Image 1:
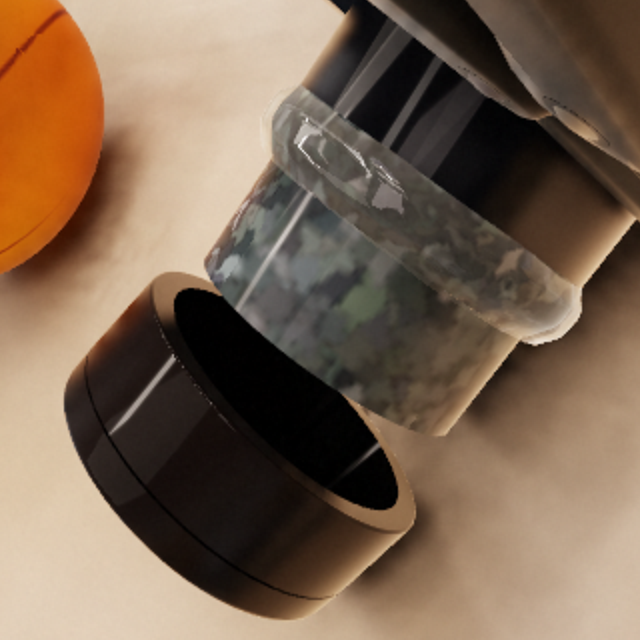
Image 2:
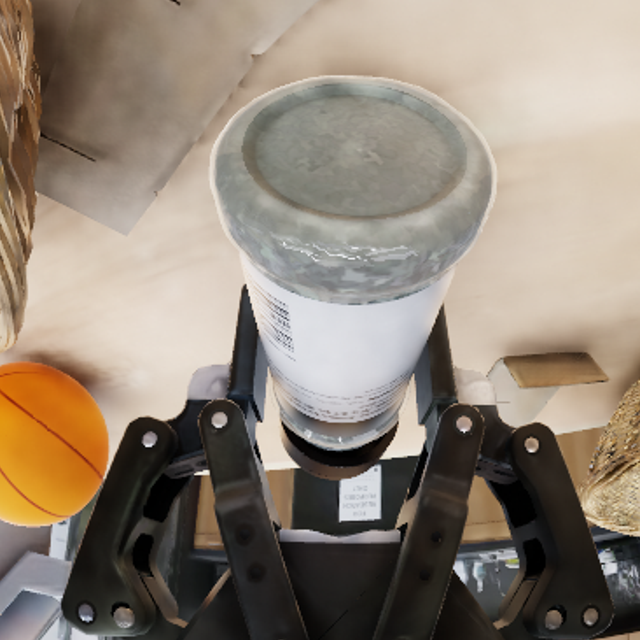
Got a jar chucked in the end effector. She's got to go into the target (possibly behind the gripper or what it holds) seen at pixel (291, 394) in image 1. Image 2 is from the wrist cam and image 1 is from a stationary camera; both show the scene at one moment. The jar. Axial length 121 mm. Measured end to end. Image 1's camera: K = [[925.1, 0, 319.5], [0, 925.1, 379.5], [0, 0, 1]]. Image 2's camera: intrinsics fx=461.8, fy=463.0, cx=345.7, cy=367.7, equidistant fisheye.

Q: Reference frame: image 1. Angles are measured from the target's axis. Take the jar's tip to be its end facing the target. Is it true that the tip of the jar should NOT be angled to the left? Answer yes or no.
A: no
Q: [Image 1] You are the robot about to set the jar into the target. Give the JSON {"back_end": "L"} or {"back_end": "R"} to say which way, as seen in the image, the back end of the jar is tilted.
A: {"back_end": "L"}
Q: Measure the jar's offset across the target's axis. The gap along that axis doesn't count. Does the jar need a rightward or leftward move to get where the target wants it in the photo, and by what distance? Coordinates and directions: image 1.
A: Rightward, 1.4 mm
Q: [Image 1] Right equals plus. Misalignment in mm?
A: -1.4 mm
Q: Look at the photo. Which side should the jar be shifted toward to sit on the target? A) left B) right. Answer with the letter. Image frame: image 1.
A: B
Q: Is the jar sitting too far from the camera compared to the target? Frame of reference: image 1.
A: Yes
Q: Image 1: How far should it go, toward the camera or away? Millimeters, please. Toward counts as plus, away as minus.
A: +1.4 mm
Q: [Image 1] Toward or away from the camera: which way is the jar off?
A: Away from the camera
